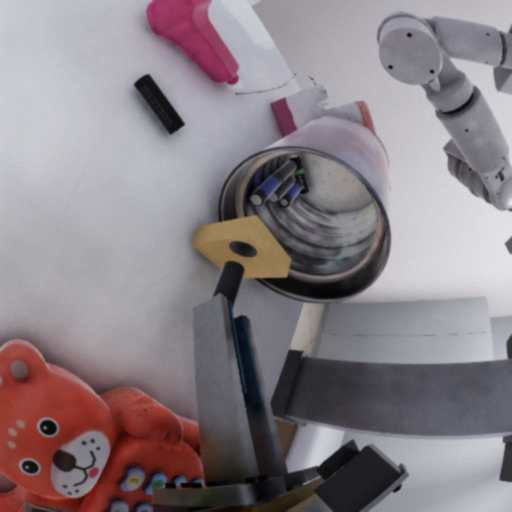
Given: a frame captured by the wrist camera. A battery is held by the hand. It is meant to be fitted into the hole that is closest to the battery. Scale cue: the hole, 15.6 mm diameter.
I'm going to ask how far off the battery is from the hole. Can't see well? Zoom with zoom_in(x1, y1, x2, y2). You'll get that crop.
zoom_in(190, 210, 290, 310)
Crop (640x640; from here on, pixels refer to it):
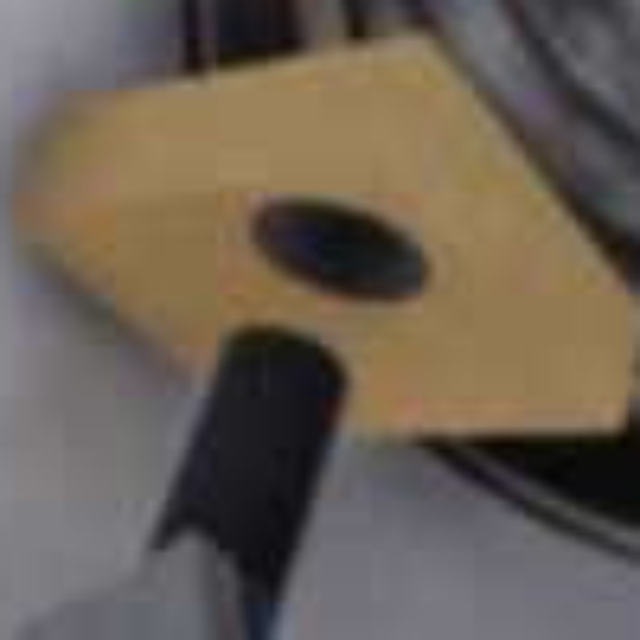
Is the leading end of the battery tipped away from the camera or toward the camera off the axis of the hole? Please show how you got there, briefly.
If it were straight, the battery would be seen about 66° from end-on
It's seen about 57° from end-on
Its back end leans 66 - 57 = 9° toward the camera, so its leading end points away from the camera
Answer: away
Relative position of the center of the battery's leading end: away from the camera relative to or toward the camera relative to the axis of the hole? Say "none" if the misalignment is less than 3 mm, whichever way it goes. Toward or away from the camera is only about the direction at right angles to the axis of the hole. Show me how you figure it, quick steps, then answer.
Leading end at (287, 355), hole at (339, 252)
Gap along the axis ≈ 9.1 mm
Pushed straight in, it lands at (313, 280)
Its miss has a component of 34.5 px away from the camera
Scale that way ≈ 4.57 px/mm
Offset = 34.5 / 4.57 = 7.5 mm
Answer: away
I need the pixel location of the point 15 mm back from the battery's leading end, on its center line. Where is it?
(245, 478)
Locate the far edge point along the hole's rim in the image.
(327, 286)
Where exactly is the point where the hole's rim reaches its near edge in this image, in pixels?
(352, 216)
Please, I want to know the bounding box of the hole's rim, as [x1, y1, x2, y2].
[265, 208, 414, 294]
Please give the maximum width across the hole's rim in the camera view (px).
155
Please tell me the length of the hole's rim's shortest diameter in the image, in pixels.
74
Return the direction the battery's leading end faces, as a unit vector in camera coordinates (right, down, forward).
[0.23, -0.77, 0.59]
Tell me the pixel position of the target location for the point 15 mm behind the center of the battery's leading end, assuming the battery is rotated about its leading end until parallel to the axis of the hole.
(242, 487)
